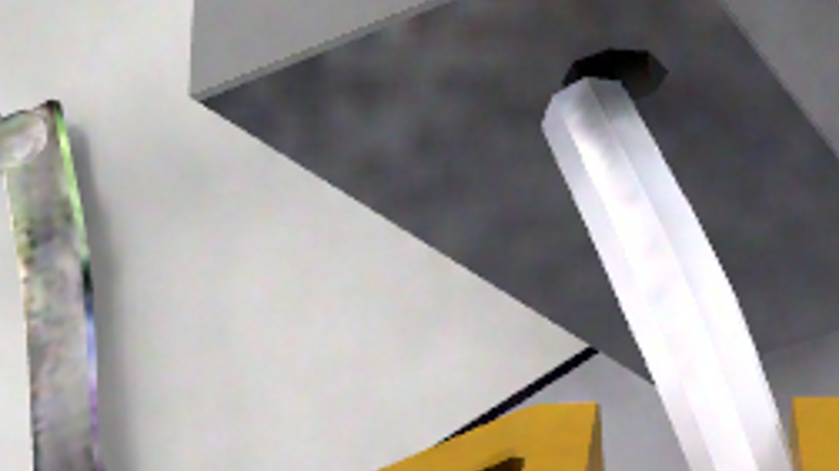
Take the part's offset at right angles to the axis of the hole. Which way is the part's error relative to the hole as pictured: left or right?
Left

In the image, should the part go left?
No

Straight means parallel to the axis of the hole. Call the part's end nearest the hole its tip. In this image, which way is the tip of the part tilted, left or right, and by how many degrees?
Left, 11 degrees

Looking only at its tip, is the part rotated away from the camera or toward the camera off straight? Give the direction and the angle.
Away from the camera, 20°
